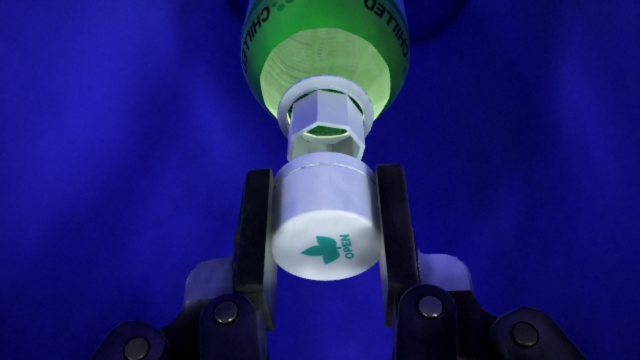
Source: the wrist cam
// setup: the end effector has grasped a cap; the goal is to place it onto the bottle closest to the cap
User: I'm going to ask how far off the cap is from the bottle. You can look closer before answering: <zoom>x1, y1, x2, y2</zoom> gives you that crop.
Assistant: <zoom>210, 20, 480, 290</zoom>
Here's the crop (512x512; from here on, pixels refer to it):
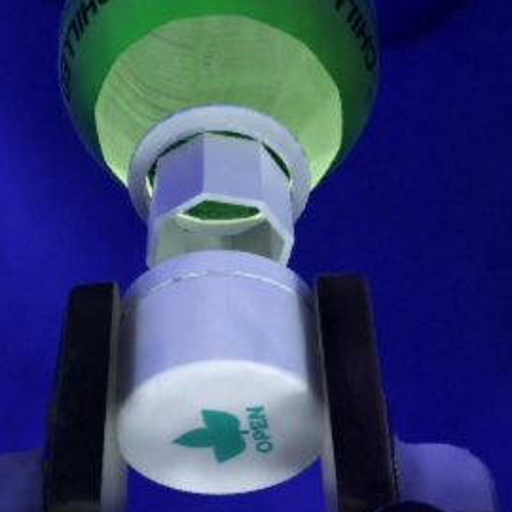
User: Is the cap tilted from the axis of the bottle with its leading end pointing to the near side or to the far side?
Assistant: near side
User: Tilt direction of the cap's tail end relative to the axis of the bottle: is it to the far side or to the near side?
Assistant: far side
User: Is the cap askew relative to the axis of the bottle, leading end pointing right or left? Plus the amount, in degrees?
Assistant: 1° left
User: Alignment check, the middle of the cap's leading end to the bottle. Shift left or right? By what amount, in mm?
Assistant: 0.3 mm right
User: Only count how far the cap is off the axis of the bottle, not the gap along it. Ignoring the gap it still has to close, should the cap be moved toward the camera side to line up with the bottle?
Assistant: No
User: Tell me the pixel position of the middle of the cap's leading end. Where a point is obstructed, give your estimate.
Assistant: (218, 321)
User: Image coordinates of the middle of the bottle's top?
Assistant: (219, 252)
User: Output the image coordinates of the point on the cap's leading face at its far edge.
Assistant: (219, 385)
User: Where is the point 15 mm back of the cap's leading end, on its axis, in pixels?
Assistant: (221, 402)
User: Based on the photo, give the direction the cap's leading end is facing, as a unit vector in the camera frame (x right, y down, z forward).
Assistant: [-0.02, -0.73, 0.69]
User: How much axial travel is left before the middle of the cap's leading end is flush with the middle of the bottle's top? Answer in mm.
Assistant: 21.2 mm
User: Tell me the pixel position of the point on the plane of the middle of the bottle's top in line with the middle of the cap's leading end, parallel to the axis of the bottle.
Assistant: (217, 231)
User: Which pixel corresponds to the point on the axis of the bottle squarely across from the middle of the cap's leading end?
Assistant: (220, 342)
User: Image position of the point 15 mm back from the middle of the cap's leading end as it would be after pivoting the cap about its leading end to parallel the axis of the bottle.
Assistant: (219, 396)
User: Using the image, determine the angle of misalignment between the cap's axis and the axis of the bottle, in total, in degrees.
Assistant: 5
